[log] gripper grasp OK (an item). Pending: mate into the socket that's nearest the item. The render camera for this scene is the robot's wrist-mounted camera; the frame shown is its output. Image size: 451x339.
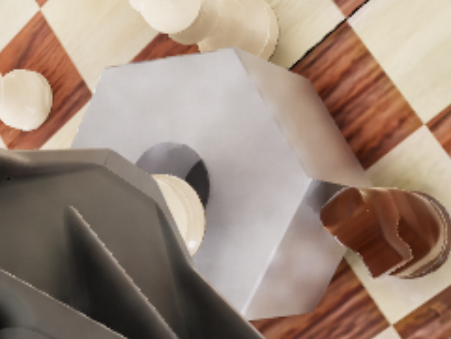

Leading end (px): x=164, y=221
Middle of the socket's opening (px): x=168, y=188
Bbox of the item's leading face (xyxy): [124, 174, 206, 268]
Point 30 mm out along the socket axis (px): x=78, y=176
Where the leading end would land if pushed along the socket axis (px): x=179, y=222
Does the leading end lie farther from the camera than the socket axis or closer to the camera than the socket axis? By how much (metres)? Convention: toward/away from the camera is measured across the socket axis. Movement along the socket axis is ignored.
0.003 m closer
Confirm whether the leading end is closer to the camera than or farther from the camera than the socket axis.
Closer
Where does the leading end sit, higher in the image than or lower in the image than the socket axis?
Lower
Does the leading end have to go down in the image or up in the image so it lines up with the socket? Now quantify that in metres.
0.006 m up
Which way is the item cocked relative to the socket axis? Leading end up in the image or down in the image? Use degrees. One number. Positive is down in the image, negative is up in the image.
-4
